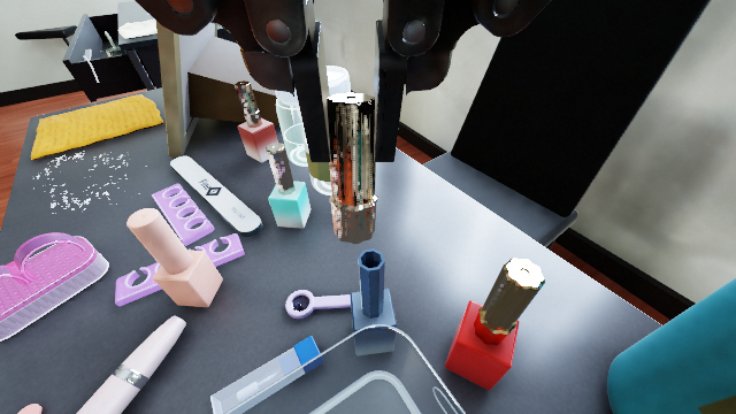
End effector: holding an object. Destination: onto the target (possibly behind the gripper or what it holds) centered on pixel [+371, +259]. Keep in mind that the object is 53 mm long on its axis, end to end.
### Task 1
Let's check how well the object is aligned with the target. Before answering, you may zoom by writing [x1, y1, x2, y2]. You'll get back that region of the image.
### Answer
[270, 100, 490, 320]
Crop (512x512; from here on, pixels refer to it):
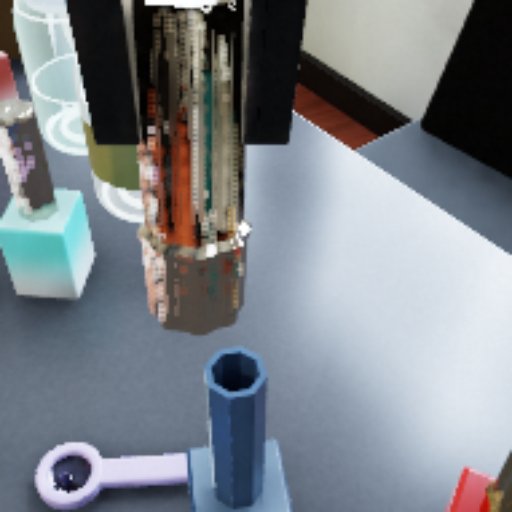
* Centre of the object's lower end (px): (197, 305)
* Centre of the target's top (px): (235, 371)
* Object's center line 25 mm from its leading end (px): (193, 179)
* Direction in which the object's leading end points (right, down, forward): [0.00, 0.84, 0.54]
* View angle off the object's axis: 53°
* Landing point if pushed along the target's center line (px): (203, 391)
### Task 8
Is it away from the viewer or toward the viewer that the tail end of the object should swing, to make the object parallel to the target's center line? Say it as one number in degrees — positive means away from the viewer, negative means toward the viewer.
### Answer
-11
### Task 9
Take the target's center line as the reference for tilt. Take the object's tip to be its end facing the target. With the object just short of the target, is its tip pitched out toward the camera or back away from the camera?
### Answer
Out toward the camera
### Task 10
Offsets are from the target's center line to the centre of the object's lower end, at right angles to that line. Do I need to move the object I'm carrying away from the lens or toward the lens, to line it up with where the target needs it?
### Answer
I need to move it away from the lens.
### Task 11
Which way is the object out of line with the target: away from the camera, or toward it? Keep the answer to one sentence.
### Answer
It is out of line toward the camera.
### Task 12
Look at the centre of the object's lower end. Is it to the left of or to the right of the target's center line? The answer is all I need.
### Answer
Left
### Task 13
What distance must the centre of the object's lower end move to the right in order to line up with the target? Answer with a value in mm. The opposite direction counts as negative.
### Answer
6.8
